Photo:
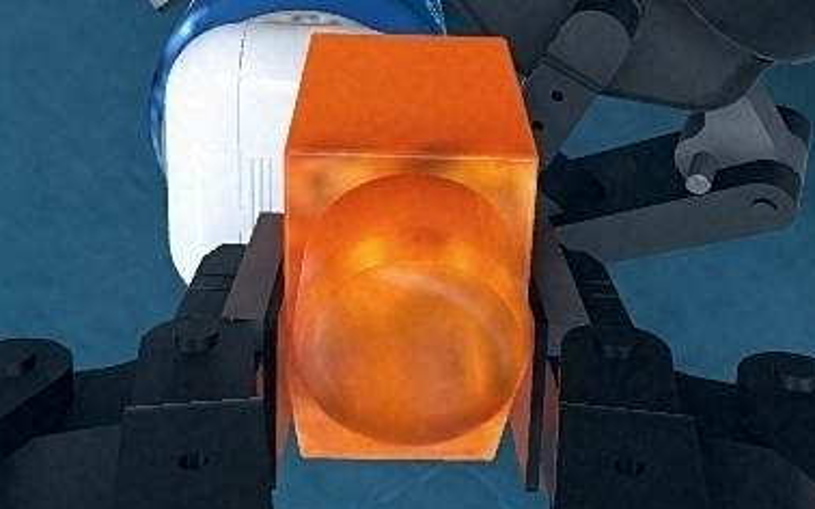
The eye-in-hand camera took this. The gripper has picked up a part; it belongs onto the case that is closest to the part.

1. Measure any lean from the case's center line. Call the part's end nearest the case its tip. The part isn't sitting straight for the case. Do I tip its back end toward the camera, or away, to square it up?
Toward

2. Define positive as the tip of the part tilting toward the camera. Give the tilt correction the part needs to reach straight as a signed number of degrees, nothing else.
-1.8

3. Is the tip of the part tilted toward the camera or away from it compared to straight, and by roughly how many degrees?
Toward the camera, 1.8°

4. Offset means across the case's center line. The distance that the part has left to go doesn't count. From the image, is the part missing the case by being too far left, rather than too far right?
No

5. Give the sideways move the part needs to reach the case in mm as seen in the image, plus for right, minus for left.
-18.7 mm

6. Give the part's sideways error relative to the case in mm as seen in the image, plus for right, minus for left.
+18.7 mm

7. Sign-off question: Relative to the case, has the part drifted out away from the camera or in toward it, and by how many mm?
In toward the camera, 4.7 mm

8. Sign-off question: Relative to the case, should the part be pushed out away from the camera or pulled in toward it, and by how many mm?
Out away from the camera, 4.7 mm
